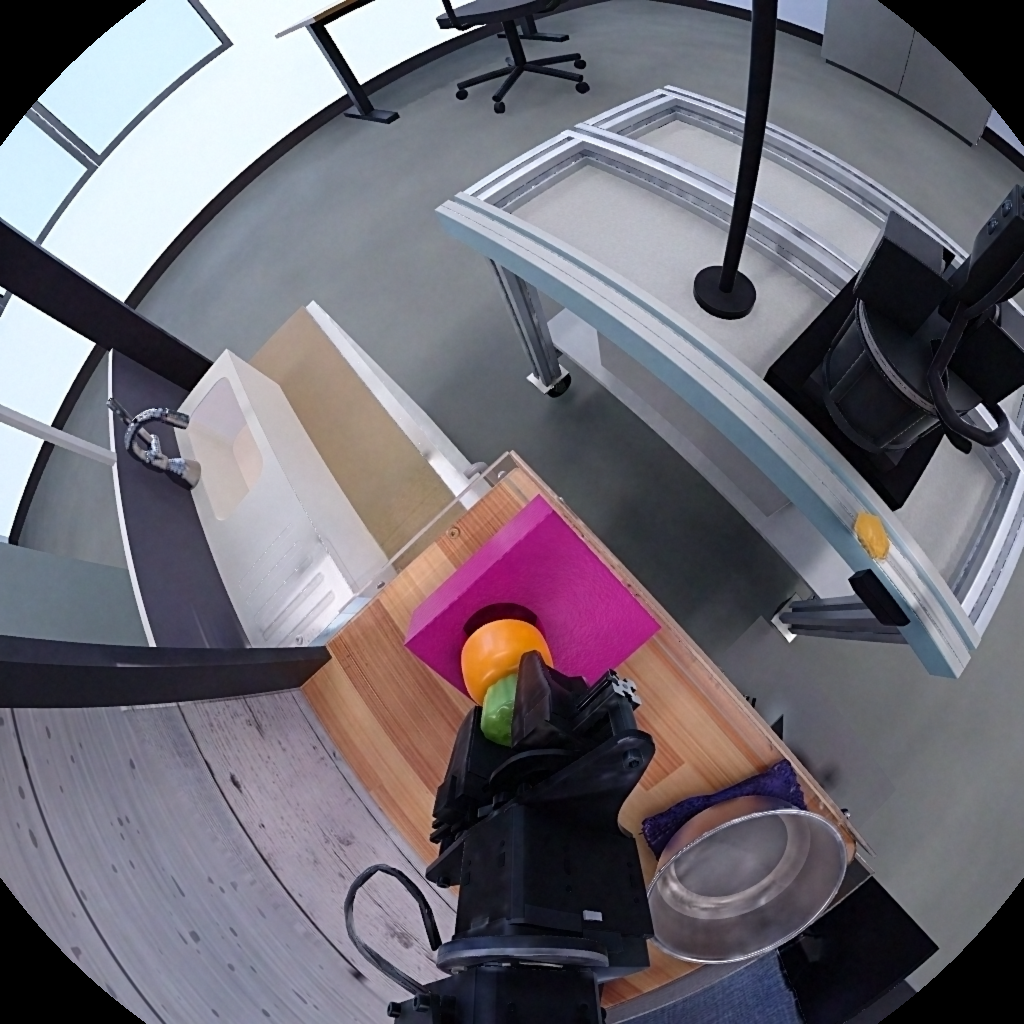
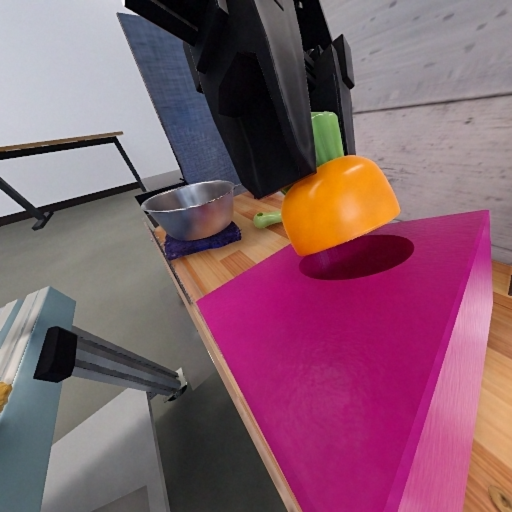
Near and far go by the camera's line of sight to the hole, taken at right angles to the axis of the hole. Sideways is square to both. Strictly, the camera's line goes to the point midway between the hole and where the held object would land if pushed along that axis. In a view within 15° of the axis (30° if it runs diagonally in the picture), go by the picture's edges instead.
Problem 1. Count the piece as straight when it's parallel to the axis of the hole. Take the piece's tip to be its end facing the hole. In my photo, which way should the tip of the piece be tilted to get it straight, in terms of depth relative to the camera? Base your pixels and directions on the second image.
Away from the camera

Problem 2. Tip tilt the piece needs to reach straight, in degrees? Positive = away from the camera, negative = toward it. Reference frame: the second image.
+11°

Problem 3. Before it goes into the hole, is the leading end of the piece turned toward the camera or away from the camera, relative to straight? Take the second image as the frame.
toward

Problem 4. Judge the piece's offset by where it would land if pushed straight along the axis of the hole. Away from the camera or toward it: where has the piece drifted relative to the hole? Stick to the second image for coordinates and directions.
Away from it

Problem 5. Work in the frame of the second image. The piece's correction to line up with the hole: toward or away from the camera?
Toward

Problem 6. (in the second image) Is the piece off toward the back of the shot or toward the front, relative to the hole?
Toward the back

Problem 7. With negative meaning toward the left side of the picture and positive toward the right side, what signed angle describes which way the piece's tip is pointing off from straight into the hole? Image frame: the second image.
+9°

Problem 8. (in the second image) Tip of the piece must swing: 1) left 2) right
1

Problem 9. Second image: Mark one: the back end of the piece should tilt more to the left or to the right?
right
